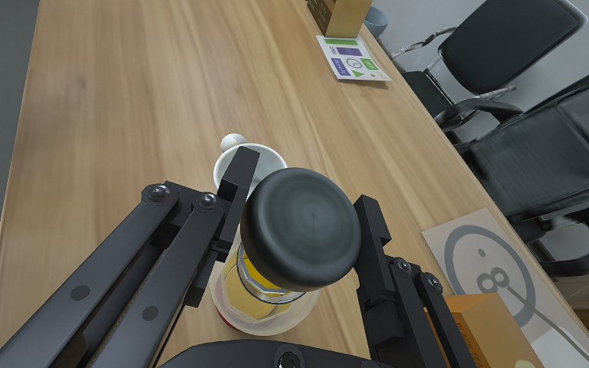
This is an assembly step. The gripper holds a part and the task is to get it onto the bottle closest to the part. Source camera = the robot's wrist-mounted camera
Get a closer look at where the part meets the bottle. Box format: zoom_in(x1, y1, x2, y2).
zoom_in(170, 158, 380, 368)
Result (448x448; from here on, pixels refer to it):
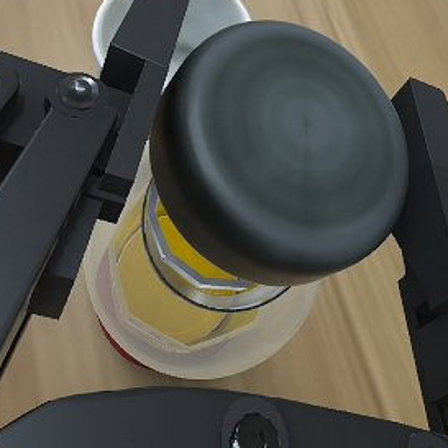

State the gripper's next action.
Swing the part's top 13 degrees left and 5 degrees down in the image, pivoting on its lower end. Move the part 2.0 mm left and 1.6 mm down in the image. Then slide it straight on.
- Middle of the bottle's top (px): [233, 198]
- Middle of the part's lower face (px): [270, 153]
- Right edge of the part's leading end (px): [372, 170]
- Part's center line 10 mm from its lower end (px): [298, 130]
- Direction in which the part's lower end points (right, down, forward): [-0.42, 0.51, 0.75]
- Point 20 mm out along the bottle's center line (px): [250, 174]
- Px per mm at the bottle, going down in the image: 4.7

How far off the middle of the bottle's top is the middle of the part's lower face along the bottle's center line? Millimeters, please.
Hard to tell when looking along the axis: probably 17 to 30 mm. A look from the side would help.
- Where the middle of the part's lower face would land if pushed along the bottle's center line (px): [242, 191]
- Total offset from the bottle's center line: 2.5 mm
